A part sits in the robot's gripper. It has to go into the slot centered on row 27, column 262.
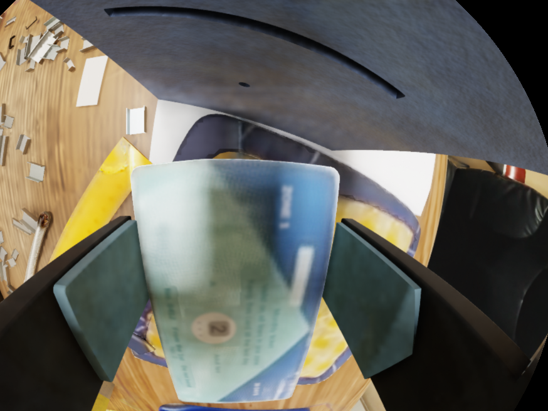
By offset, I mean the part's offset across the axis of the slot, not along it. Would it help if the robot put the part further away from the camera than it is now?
No
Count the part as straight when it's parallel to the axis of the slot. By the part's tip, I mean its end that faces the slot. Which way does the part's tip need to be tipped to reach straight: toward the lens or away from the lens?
Away from the lens, by 2°.
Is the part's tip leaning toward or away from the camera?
It's leaning toward the camera.
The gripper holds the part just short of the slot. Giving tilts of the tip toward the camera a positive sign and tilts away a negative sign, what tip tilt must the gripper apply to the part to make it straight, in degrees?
-2°
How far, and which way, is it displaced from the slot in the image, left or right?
3 mm right
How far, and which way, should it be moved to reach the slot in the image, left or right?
3 mm left
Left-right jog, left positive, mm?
3 mm
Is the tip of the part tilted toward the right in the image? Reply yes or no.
no
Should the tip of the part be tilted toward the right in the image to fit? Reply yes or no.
yes
